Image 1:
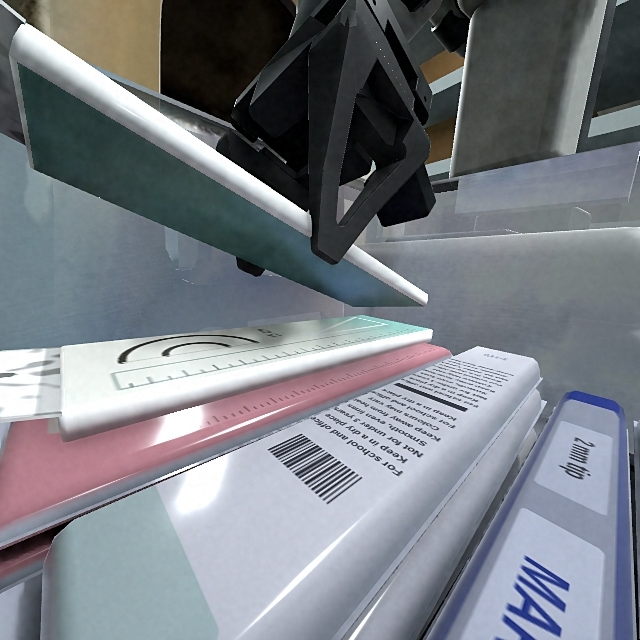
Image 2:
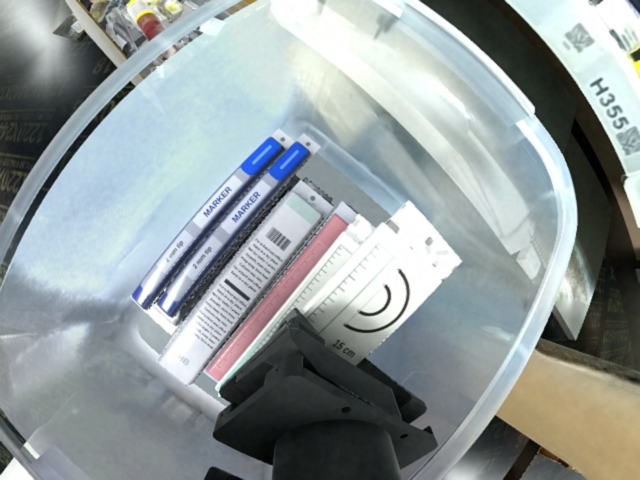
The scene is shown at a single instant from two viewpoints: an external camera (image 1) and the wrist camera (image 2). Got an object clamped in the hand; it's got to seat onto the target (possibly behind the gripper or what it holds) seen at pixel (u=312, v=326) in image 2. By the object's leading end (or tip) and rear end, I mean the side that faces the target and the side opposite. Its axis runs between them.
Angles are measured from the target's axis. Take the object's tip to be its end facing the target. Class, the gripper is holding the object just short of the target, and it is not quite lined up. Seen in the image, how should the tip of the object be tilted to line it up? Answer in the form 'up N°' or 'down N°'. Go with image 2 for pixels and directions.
down 19°
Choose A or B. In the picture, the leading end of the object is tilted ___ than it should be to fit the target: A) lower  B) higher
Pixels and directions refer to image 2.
B
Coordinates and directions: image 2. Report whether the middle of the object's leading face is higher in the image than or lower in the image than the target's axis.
lower
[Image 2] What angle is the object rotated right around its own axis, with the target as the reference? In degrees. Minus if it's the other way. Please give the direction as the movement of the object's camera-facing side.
0
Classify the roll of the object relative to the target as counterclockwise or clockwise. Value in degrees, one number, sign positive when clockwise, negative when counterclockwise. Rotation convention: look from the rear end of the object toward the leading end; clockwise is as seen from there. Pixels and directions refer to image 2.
0
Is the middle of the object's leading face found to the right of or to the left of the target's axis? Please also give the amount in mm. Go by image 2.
0.7 mm right
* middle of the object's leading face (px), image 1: [286, 258]
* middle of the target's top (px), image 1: [282, 337]
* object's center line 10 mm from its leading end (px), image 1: [290, 240]
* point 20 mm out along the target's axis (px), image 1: [283, 299]
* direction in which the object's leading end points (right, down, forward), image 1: [-0.19, 0.97, -0.14]
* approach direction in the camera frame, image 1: [-0.06, 0.98, 0.18]
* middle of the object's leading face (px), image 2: [321, 343]
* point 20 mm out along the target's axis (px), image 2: [315, 331]
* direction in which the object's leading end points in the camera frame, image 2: [-0.08, -0.23, 0.97]
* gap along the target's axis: 40.8 mm
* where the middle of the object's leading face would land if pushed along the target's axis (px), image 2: [313, 331]
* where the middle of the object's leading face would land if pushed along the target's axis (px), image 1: [283, 335]
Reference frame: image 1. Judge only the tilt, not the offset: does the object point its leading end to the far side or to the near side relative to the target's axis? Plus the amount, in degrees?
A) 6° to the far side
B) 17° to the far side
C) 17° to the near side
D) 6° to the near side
C
